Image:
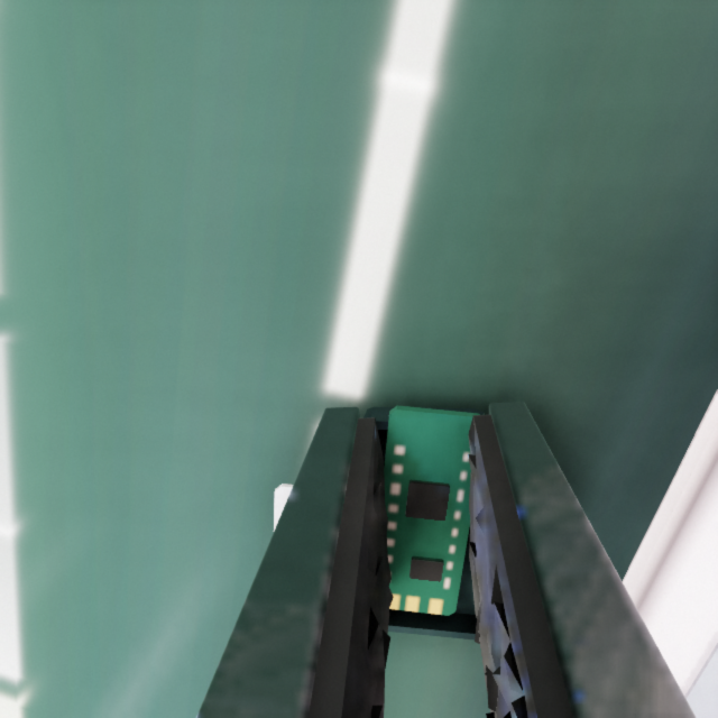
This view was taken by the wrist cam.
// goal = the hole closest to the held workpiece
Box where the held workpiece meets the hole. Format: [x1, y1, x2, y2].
[278, 240, 718, 680]
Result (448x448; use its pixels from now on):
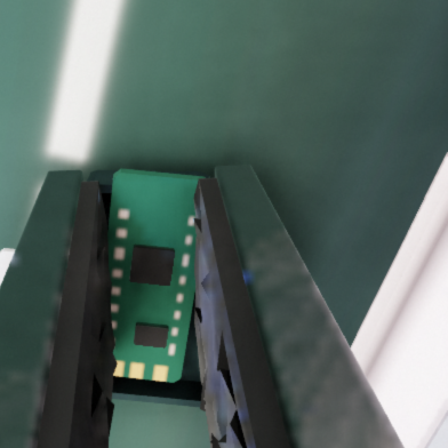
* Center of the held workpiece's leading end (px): (148, 278)
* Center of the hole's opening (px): (150, 302)
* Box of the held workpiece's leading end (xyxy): [94, 167, 211, 376]
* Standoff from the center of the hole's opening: 0.0013 m
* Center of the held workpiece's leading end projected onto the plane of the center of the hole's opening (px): (150, 272)
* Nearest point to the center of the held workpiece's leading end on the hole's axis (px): (149, 309)
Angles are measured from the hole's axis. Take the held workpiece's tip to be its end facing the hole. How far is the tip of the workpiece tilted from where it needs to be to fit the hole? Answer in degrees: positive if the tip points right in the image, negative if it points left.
-7°
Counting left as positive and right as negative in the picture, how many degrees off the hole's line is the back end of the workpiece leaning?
-7°
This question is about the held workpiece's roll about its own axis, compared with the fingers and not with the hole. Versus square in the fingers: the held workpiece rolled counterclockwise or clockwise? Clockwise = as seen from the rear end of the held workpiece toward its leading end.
Clockwise
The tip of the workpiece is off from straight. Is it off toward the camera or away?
away
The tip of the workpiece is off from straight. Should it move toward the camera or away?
toward
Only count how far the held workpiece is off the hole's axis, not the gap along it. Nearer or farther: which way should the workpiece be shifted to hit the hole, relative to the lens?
Farther
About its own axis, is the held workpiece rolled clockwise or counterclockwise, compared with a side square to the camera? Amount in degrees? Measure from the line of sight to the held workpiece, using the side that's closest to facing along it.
8° clockwise
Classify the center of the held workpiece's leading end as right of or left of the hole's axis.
Left
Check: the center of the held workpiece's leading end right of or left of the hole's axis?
Left
